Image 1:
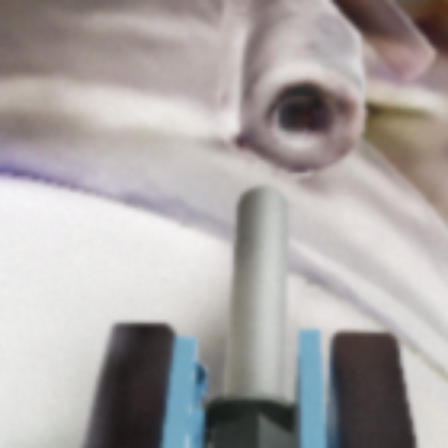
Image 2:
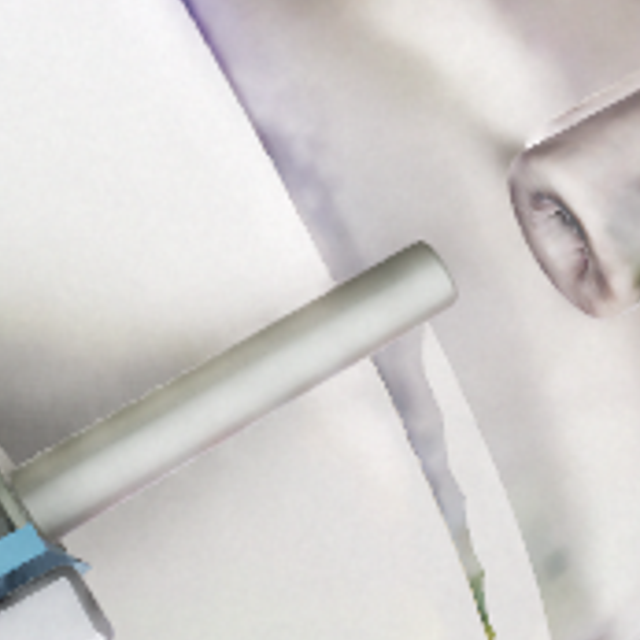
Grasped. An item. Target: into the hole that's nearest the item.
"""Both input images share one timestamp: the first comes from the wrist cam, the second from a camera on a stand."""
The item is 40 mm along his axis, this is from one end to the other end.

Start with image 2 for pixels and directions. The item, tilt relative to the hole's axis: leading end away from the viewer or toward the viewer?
Toward
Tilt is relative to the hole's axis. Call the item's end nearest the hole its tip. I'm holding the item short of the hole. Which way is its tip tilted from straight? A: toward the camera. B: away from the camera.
A
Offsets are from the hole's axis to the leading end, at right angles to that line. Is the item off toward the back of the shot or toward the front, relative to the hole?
Toward the back
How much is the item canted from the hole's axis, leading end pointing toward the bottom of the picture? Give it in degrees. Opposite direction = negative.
-2
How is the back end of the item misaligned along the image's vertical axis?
Tilted down
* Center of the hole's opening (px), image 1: (301, 121)
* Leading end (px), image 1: (263, 203)
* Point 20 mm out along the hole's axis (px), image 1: (298, 221)
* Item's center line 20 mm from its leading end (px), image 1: (257, 329)
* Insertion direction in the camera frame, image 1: [0.05, -0.49, 0.87]
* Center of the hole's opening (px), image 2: (560, 239)
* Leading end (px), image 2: (442, 269)
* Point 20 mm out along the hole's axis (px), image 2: (329, 366)
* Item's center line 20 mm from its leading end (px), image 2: (211, 402)
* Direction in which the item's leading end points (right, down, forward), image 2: [0.80, -0.49, 0.35]
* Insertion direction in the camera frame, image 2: [0.78, -0.45, 0.44]
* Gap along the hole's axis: 7 mm
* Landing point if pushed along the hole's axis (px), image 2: (516, 229)
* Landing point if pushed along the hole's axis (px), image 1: (265, 169)
